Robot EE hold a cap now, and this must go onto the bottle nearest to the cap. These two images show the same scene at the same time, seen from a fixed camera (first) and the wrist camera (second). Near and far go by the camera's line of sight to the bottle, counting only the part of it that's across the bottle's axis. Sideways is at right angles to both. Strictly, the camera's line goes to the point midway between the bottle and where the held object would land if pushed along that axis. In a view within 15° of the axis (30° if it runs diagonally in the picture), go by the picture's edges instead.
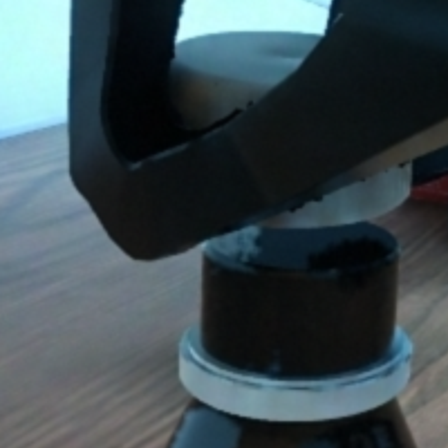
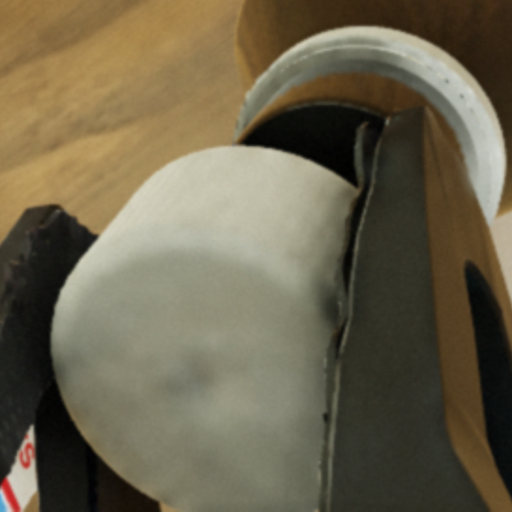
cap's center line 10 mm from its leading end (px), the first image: [289, 102]
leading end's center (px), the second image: [263, 292]
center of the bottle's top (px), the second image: [334, 219]
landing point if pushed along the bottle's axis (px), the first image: [282, 251]
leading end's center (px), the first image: [285, 180]
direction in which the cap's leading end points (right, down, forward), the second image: [0.28, -0.36, 0.89]
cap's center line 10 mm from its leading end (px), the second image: [228, 351]

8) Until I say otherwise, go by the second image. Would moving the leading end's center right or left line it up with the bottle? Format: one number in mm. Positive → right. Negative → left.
+2.4

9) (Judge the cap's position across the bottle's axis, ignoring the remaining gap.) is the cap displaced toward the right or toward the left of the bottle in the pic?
toward the left

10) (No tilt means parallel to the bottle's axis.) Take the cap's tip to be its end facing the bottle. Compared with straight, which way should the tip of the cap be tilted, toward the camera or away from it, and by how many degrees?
Away from the camera, 5°

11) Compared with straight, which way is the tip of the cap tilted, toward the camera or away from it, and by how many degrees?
Toward the camera, 5°
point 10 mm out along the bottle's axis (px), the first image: [307, 163]
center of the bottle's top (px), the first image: [304, 238]
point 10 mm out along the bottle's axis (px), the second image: [310, 263]
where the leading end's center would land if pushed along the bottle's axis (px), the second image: [288, 251]
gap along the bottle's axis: 9.1 mm

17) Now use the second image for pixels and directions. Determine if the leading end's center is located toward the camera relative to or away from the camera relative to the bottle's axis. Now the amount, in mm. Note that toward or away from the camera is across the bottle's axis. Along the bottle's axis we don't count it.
5.7 mm away

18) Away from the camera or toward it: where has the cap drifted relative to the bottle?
Away from it

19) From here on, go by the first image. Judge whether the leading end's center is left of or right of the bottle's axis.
left

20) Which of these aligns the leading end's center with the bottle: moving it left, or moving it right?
right
